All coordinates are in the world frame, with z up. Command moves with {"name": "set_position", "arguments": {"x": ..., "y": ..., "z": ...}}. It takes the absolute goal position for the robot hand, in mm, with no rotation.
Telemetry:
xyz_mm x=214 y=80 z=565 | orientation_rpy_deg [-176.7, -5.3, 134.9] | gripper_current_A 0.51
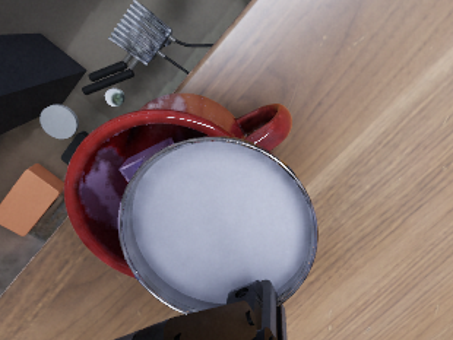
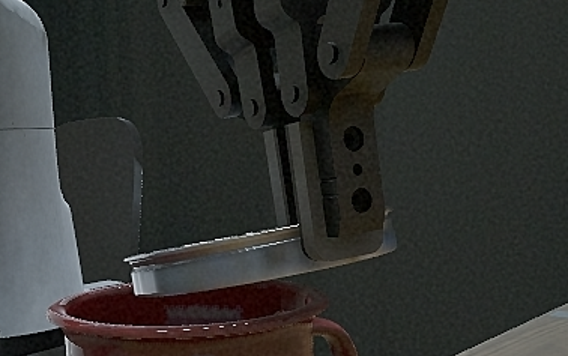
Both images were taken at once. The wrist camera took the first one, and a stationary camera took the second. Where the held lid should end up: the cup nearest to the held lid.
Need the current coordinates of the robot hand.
x=214 y=80 z=565

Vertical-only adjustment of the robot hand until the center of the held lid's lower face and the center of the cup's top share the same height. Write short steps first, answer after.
Now at x=214 y=80 z=565
Move by x=0 y=0 z=-8
x: 214 + 0 = 214
y: 80 + 0 = 80
z: 565 - 8 = 557
Answer: {"name": "set_position", "arguments": {"x": 214, "y": 80, "z": 557}}
